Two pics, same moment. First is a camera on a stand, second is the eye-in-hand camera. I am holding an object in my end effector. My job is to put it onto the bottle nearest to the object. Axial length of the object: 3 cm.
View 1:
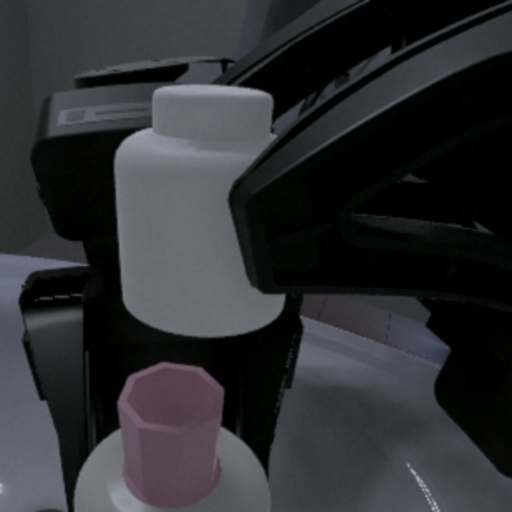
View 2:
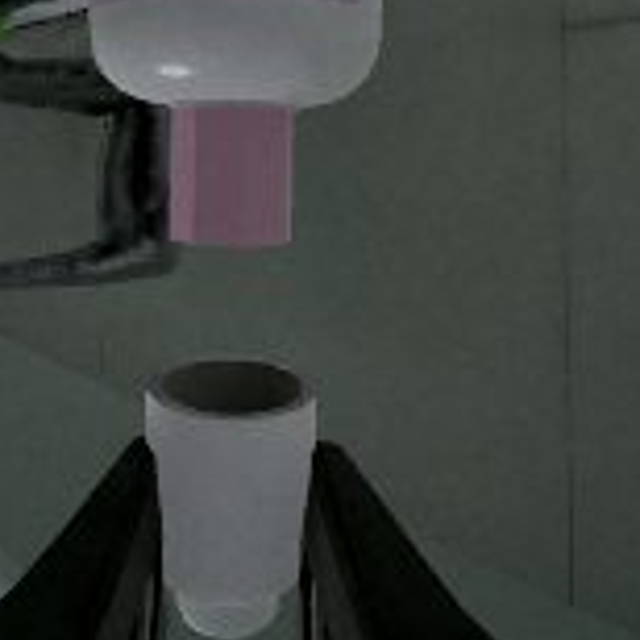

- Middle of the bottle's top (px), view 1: [172, 395]
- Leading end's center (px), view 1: [203, 291]
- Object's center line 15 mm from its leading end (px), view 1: [208, 195]
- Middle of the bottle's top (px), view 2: [231, 238]
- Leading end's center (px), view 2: [231, 383]
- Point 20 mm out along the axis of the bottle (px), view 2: [229, 374]
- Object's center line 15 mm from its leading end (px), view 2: [229, 493]
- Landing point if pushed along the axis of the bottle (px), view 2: [234, 242]
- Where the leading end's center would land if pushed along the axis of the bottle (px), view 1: [197, 390]

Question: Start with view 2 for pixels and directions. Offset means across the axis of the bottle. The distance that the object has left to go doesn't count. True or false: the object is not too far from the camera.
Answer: True

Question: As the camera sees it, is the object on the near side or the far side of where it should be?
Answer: the near side

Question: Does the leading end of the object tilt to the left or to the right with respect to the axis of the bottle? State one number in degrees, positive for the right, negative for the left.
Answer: 0.1

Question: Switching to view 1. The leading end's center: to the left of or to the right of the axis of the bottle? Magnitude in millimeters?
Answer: 4.4 mm right
